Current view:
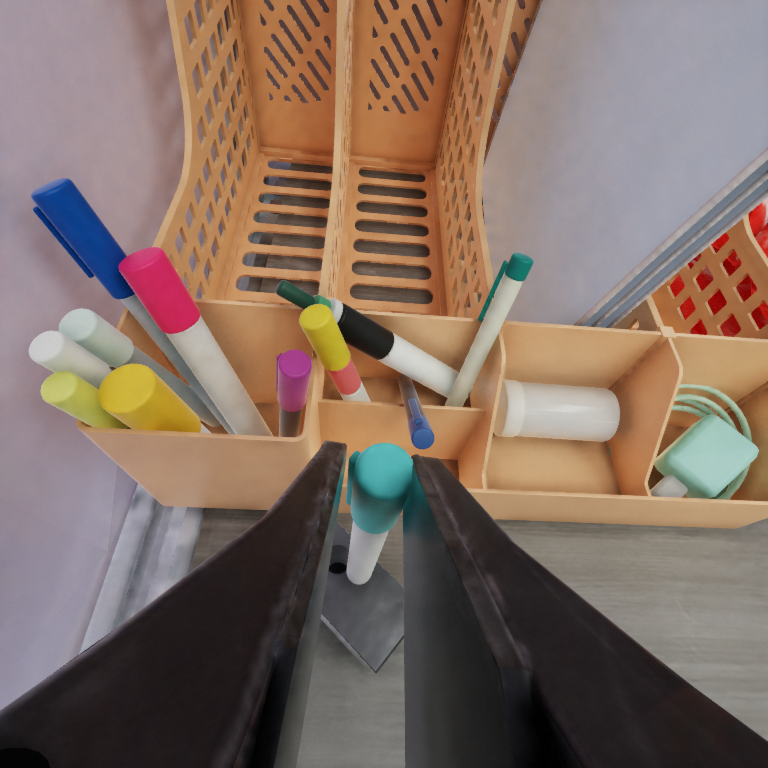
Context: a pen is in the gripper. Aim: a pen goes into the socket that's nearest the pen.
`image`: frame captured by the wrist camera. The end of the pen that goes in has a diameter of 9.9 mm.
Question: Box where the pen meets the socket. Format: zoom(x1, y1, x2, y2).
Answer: zoom(310, 530, 420, 640)
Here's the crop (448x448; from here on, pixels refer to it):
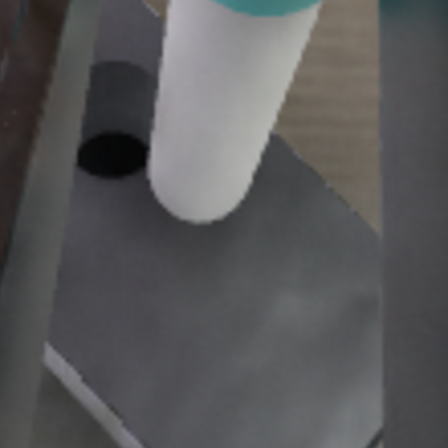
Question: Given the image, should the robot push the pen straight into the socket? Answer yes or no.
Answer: No. Shift the pen 8.6 mm left and 5.4 mm up in the image. Then slide it straight in.
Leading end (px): x=199, y=168
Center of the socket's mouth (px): x=113, y=118
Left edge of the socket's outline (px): x=56, y=117
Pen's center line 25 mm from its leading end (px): x=214, y=114
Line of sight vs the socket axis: 11°
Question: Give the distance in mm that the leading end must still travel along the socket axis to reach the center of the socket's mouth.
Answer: Hard to tell when looking along the axis: about 0 to 12 mm. A side view would help.
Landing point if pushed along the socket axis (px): x=197, y=177
